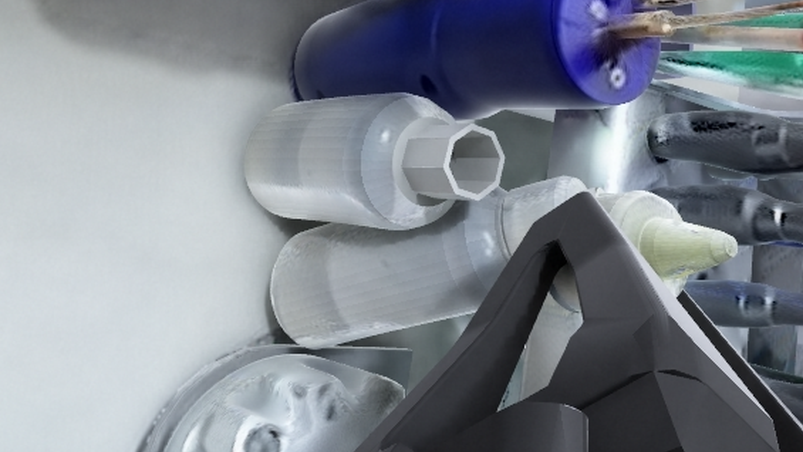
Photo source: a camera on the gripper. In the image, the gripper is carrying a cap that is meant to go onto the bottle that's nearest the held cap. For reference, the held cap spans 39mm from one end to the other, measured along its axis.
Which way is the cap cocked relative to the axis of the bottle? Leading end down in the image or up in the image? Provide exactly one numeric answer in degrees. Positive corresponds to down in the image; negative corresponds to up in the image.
+9
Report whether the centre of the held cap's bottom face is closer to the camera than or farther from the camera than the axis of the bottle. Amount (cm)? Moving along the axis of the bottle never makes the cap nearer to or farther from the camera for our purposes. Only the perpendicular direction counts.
0.58 cm farther
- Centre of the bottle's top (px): (474, 162)
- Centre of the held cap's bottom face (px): (578, 256)
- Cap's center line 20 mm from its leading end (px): (649, 249)
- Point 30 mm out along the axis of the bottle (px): (560, 162)
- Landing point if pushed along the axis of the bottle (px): (487, 244)
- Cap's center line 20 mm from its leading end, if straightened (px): (650, 265)
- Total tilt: 9 degrees
